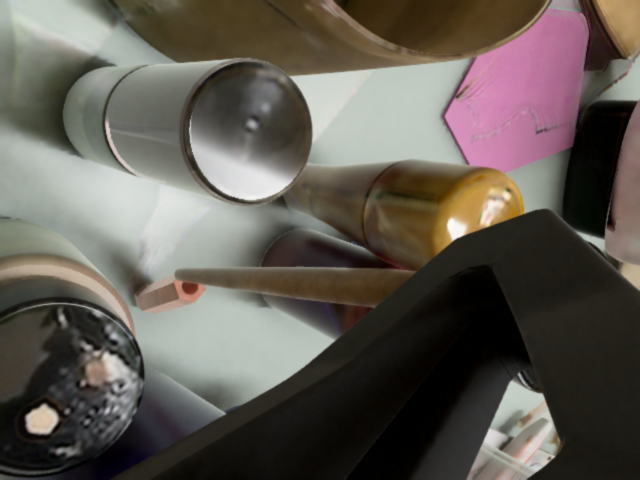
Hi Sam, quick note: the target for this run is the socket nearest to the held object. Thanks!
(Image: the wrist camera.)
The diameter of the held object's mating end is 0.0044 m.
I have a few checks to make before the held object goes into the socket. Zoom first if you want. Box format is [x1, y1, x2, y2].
[140, 220, 240, 320]
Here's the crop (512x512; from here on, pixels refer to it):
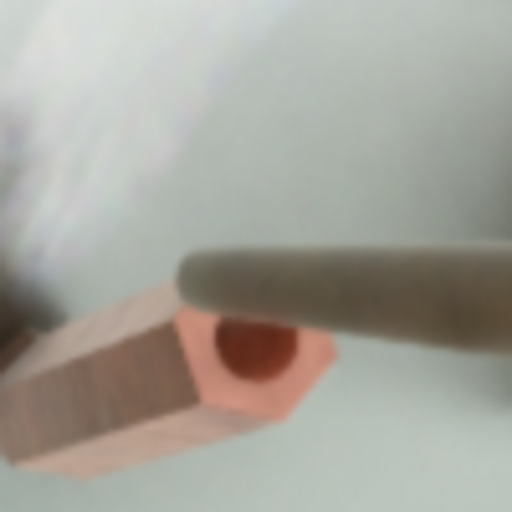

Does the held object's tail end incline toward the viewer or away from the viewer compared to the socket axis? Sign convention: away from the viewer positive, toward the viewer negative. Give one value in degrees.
-4

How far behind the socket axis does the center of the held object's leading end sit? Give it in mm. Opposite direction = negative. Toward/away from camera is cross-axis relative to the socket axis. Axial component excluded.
-2.6

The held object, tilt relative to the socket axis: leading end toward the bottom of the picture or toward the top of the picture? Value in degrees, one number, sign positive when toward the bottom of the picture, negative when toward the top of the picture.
-8

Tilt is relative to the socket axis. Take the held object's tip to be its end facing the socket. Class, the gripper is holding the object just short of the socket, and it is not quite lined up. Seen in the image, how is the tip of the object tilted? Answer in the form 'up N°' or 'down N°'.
up 8°

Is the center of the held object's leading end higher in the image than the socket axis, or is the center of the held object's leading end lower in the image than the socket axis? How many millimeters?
4.5 mm higher

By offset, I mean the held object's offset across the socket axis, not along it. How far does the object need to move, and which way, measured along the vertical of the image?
4.5 mm toward the bottom
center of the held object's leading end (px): (198, 279)
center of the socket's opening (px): (256, 338)
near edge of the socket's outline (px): (216, 354)
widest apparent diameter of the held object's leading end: 63 px
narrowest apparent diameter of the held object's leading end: 59 px
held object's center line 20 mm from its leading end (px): (312, 287)
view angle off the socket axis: 20°
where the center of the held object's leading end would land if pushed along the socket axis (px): (190, 283)
